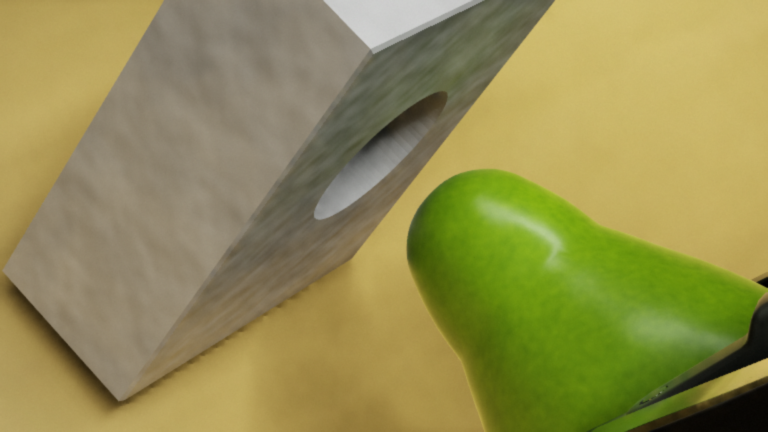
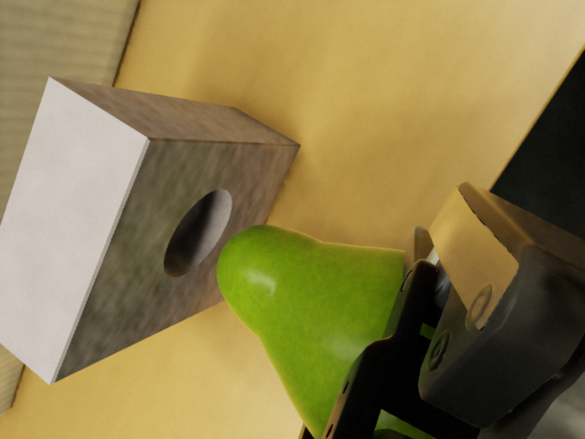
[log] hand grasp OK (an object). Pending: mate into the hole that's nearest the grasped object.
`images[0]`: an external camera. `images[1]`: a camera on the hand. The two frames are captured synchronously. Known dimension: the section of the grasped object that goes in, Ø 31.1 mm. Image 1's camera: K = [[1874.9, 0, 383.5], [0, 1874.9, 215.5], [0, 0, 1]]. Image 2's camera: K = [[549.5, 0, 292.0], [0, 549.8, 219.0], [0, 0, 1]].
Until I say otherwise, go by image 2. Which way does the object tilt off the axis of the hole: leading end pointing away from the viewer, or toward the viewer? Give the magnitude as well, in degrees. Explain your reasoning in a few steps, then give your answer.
If it were straight, the object would be seen about 69° from end-on
It's seen about 69° from end-on
Its tail end leans 69 - 69 = 0°
=> 0 degrees
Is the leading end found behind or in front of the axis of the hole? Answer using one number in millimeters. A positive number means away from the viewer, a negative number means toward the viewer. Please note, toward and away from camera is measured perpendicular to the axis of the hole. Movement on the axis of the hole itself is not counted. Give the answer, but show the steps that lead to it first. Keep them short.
Image 2: leading end at (228, 247), hole at (199, 233)
Image 1: leading end at (433, 194), hole at (381, 156)
Let g be the gap along the axis, d the offset away from image 2's camera, and s the offset downward in image 2
s ≈ -1.6 mm
In image 2 it looks 10.7 mm out along the axis: 0.91 g + 0.4 d = 10.7
In image 1 it looks 2.2 mm across the axis (right is positive): -0.97 d - 0.25 s = 2.2
Solving: g = 12.6 mm, d = -1.9 mm
=> -1.9
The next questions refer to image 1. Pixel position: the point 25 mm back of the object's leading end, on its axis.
(523, 285)
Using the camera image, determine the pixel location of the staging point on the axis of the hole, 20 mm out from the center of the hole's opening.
(451, 229)
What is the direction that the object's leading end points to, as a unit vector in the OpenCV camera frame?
[-0.69, -0.70, 0.19]
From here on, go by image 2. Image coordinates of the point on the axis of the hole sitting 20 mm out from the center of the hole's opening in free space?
(245, 264)
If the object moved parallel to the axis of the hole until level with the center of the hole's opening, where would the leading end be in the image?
(200, 228)
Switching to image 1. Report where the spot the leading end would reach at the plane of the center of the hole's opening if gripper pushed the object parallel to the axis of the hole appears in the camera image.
(390, 149)
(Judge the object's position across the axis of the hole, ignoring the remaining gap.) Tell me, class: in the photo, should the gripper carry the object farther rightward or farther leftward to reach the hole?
It should carry it farther leftward.
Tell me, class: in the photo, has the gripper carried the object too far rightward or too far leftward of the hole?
It has carried it too far rightward.
